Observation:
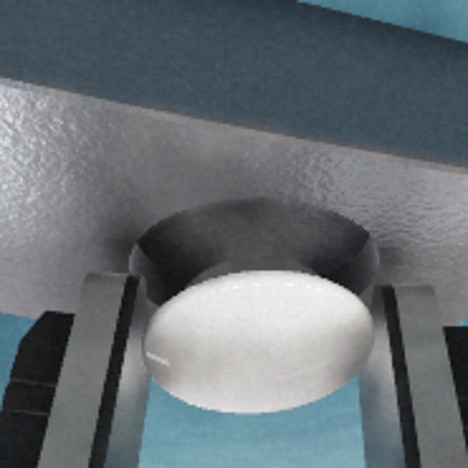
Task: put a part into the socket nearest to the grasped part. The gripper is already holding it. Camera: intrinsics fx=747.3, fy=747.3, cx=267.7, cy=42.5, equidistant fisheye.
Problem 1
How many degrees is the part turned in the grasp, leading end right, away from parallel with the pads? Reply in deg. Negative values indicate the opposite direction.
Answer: -6

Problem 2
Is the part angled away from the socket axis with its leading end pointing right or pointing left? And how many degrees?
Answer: left, 3°

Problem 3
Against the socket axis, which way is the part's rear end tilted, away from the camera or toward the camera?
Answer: toward

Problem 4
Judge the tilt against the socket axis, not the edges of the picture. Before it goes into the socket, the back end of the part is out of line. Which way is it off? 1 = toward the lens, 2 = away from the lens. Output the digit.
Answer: 1

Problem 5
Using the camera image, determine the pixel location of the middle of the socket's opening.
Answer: [254, 272]

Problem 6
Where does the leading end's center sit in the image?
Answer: [254, 306]

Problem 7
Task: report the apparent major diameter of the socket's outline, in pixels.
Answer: 250 px

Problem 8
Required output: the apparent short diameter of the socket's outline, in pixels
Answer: 129 px

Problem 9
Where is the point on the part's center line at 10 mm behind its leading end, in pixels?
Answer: [261, 368]

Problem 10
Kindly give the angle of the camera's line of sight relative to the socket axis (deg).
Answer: 59°

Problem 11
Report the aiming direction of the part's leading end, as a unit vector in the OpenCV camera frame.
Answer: [-0.09, -0.51, 0.86]

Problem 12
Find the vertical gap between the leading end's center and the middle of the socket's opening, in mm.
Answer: 5 mm

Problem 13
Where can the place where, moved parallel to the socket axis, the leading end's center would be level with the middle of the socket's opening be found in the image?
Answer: [253, 274]

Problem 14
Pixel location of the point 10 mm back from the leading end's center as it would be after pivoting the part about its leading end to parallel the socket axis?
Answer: [257, 376]

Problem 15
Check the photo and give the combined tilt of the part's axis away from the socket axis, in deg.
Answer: 11°
